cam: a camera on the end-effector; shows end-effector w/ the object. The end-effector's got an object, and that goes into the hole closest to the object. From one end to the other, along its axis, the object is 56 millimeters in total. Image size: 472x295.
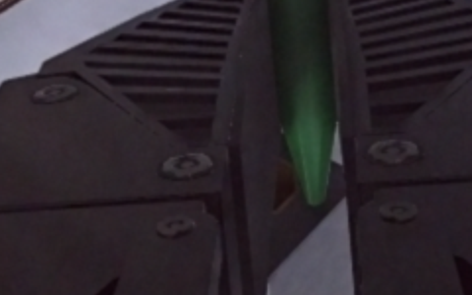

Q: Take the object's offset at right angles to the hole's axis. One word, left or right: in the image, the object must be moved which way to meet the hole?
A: left
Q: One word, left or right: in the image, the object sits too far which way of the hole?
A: right
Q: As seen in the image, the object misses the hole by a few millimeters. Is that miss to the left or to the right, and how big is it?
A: To the right, 9.3 mm
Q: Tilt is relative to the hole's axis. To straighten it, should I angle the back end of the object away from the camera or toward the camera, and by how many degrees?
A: Toward the camera, 15.3 degrees
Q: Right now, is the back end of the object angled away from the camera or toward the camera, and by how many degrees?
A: Away from the camera, 15.3 degrees
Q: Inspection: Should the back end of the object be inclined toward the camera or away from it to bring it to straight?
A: The back end should be inclined 15.3° toward the camera.
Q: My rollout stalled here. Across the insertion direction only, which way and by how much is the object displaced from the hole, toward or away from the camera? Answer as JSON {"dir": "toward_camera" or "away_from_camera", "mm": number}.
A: {"dir": "toward_camera", "mm": 6.0}
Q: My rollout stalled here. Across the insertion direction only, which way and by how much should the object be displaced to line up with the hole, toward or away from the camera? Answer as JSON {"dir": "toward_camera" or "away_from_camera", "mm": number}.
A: {"dir": "away_from_camera", "mm": 6.0}
